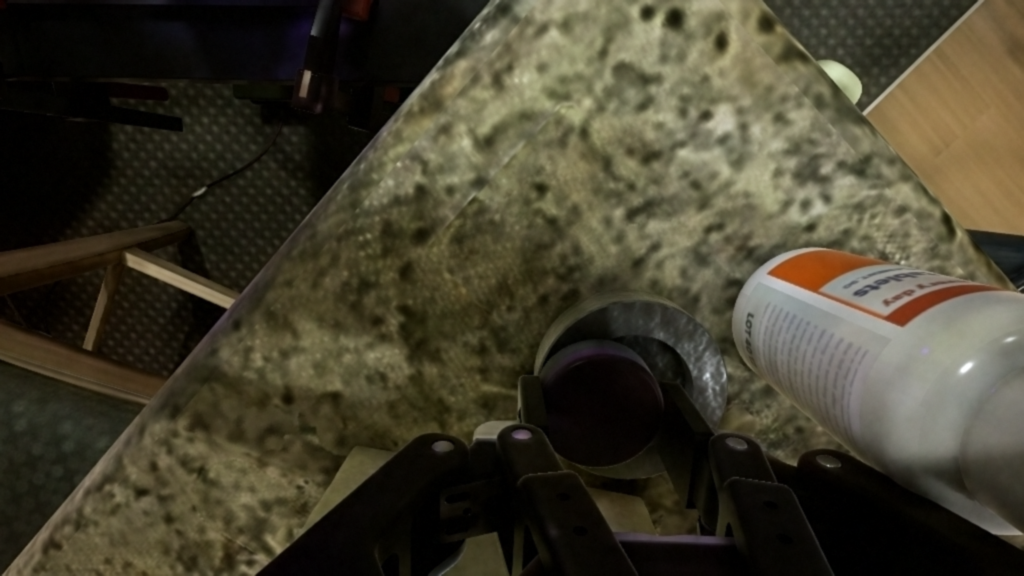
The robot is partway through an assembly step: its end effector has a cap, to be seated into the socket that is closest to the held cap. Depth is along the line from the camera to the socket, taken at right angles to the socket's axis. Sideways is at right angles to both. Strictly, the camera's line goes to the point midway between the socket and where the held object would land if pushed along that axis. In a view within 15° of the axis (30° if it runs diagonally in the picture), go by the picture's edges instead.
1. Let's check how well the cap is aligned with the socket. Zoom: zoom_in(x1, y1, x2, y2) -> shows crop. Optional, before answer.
zoom_in(370, 226, 720, 576)
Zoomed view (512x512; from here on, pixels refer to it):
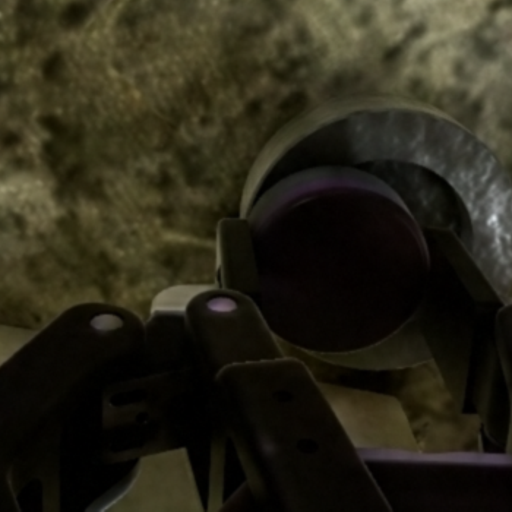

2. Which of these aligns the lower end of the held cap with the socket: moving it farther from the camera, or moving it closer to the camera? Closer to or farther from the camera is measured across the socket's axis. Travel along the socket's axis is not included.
farther
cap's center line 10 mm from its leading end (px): (335, 267)
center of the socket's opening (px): (383, 245)
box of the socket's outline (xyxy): [293, 159, 473, 326]
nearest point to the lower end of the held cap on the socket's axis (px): (384, 247)

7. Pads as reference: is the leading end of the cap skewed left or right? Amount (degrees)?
left, 1 degree
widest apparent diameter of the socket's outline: 181 px
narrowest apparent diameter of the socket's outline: 165 px
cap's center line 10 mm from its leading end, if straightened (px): (334, 264)
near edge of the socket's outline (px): (349, 167)
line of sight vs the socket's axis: 27 degrees

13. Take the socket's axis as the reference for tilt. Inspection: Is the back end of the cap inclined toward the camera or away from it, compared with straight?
The back end is inclined 4° away from the camera.

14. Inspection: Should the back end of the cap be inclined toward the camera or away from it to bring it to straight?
The back end should be inclined 4° toward the camera.
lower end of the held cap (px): (327, 245)
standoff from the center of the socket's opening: 1 mm
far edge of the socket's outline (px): (415, 320)
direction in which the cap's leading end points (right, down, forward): [-0.02, -0.27, 0.96]
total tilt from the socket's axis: 4 degrees
